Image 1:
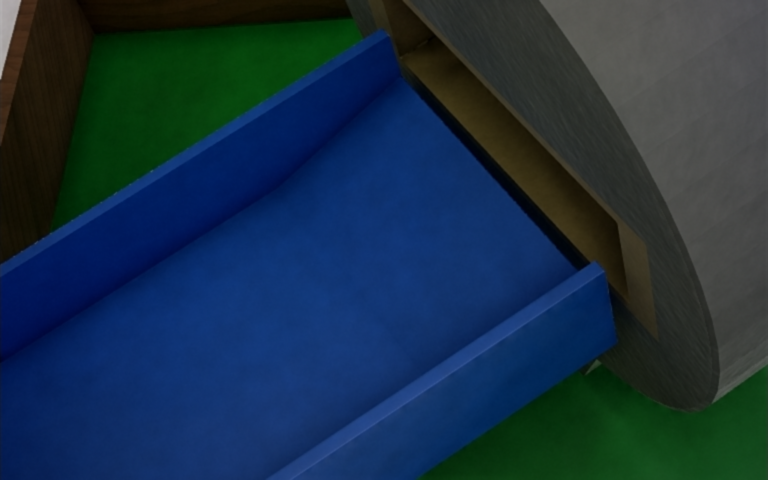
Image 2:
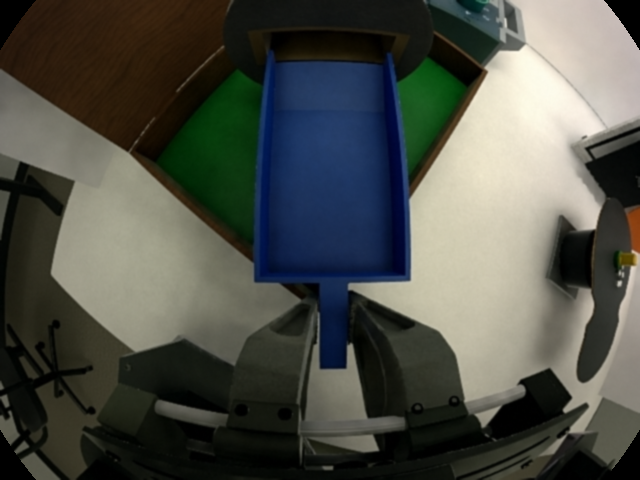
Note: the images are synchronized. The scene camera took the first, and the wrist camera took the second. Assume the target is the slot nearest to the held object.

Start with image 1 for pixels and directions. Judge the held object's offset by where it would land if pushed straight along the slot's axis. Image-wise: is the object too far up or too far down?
Too far down
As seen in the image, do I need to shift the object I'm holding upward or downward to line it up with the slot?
upward
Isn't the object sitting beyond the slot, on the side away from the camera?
Yes
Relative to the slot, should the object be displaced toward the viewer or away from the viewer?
Toward the viewer
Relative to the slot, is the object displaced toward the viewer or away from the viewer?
Away from the viewer
